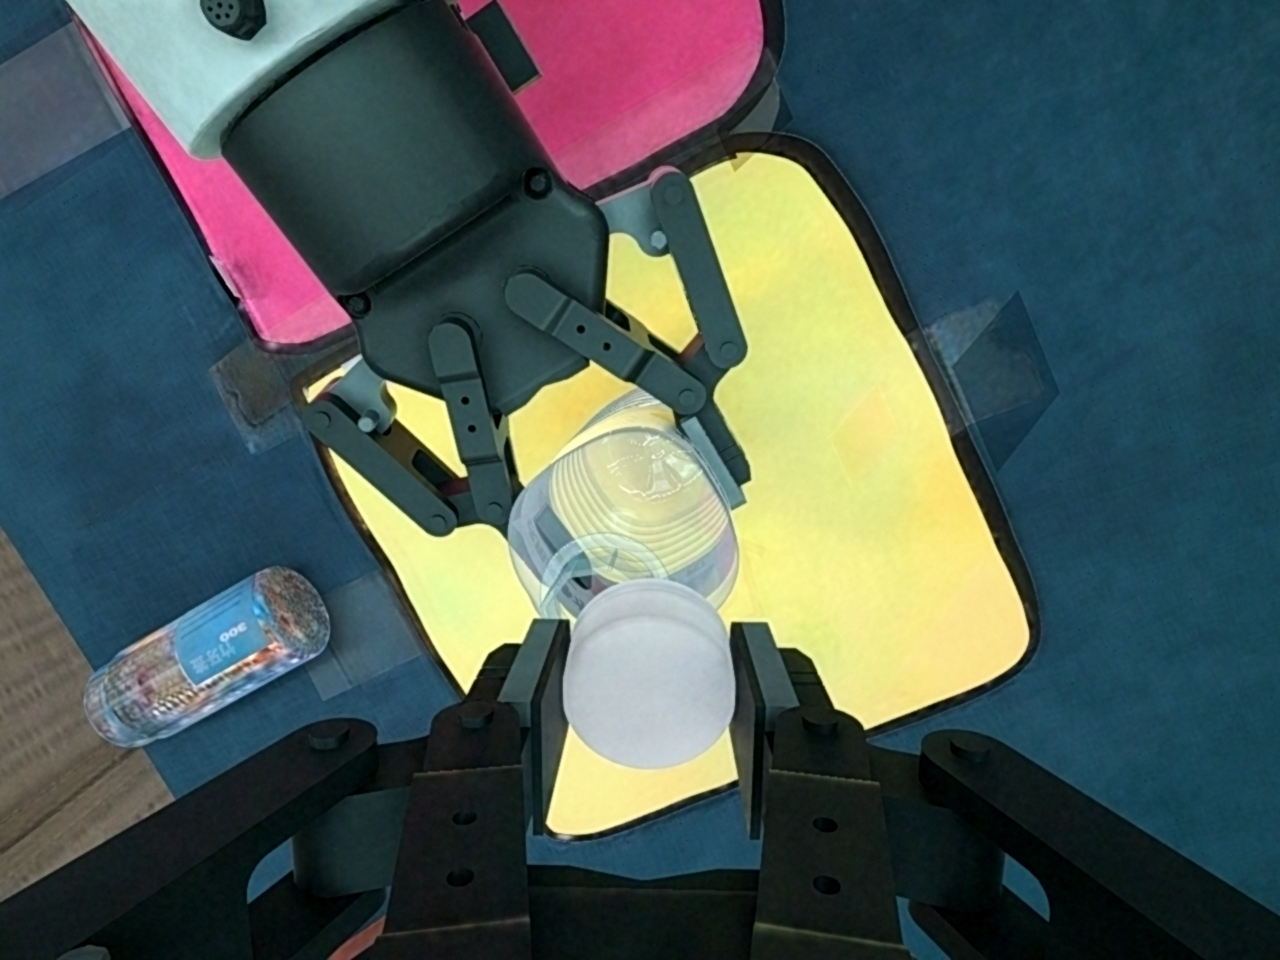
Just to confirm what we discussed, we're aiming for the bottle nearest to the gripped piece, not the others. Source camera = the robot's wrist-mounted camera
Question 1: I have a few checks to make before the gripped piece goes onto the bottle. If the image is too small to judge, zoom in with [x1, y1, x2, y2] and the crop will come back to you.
[480, 460, 860, 840]
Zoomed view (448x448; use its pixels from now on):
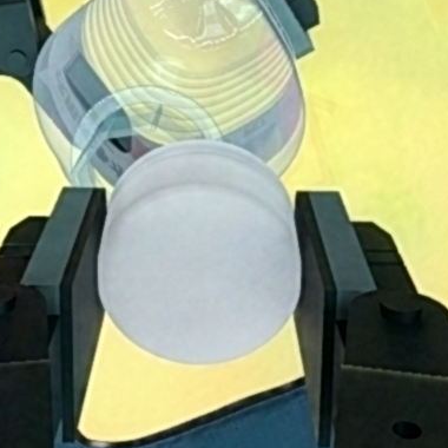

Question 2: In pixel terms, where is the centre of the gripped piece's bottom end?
[200, 225]

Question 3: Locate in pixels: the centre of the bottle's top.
[139, 191]

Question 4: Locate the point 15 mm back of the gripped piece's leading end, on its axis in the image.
[199, 274]

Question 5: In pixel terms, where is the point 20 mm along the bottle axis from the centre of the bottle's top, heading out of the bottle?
[122, 236]

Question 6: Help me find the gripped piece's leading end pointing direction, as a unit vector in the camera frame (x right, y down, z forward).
[0.02, -0.31, 0.95]

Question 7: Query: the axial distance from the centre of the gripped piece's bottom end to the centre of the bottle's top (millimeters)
16.2 mm

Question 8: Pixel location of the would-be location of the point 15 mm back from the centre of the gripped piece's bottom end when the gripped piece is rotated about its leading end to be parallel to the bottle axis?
[193, 265]

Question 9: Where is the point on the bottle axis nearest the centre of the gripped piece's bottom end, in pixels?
[126, 227]

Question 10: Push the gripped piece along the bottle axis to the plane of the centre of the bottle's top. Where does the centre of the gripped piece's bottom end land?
[206, 189]

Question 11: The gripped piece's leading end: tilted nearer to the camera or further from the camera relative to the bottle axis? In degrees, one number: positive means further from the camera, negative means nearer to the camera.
-5

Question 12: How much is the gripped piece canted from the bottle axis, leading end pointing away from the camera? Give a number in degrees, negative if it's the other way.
-5

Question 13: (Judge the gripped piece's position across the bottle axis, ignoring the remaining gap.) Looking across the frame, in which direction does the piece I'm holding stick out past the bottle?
To the right.

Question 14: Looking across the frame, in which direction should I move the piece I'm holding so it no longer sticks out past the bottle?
To the left.

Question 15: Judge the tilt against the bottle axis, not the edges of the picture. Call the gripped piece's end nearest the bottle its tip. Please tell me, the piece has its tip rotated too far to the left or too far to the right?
Too far to the left.

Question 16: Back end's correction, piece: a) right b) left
b

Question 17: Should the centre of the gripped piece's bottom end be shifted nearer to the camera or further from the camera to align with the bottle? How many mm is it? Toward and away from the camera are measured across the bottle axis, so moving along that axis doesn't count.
further, 3.9 mm

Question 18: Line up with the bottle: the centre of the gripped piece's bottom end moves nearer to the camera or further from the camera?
further

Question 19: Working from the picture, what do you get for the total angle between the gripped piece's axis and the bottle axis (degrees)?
7 degrees
